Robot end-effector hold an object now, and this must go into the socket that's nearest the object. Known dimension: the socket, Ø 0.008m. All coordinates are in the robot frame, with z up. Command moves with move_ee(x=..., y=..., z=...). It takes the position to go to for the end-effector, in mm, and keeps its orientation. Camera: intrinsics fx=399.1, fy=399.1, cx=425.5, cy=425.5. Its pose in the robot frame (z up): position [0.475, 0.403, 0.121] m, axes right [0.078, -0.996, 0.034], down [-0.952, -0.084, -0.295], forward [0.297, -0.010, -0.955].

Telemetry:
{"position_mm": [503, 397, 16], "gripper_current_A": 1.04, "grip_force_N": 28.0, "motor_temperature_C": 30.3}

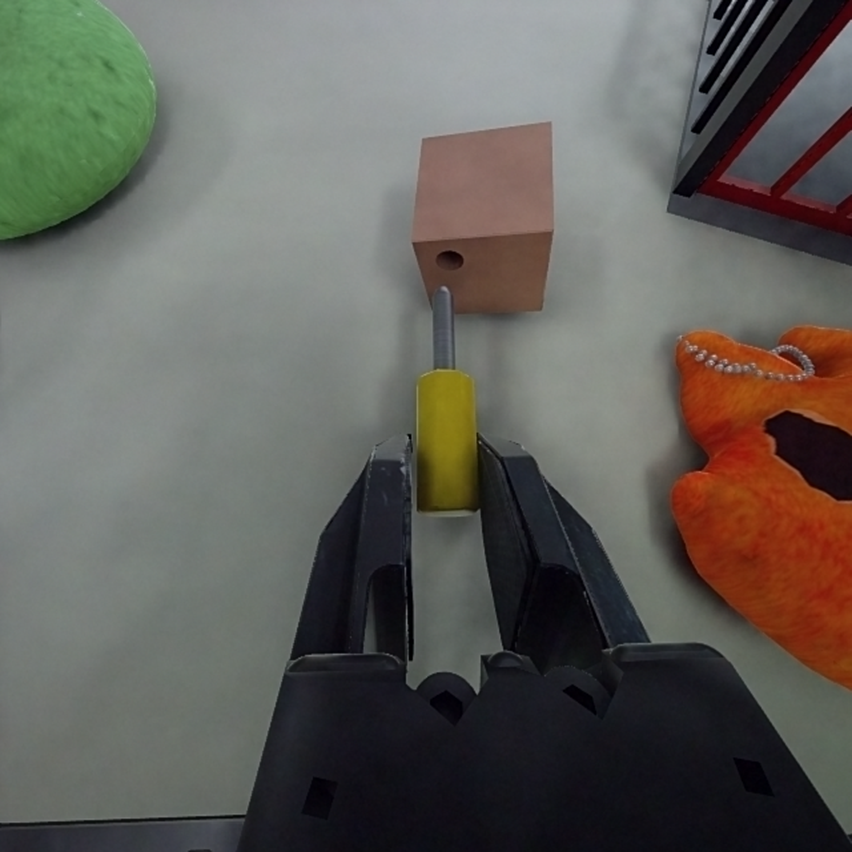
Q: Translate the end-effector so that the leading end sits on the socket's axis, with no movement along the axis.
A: move_ee(x=503, y=396, z=19)
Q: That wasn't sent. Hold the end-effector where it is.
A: move_ee(x=503, y=397, z=16)
